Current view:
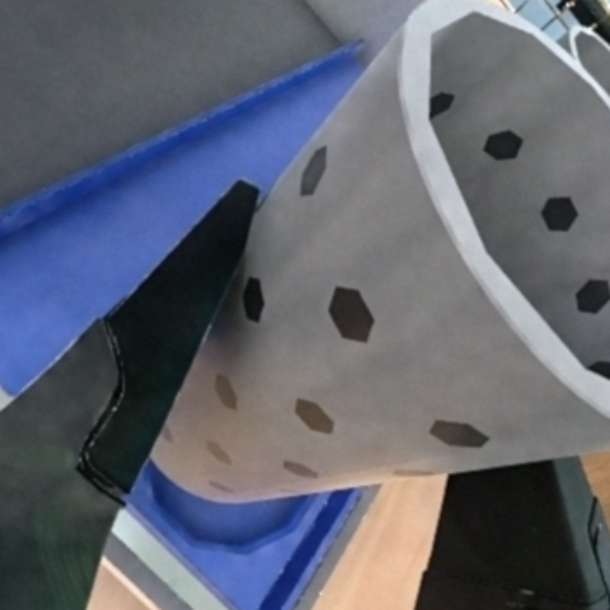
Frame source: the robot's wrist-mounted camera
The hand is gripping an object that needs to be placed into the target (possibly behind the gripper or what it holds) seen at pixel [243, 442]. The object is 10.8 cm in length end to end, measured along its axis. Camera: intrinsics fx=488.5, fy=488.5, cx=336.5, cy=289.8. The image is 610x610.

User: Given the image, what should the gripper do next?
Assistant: Shift the object 14.3 mm toward the bottom of the picture and 8.3 mm further from the camera. Then guide it straight in.
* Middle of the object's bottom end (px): (239, 392)
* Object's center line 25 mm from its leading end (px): (278, 369)
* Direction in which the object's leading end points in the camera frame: [-0.54, 0.38, 0.75]
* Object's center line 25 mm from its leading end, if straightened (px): (278, 371)
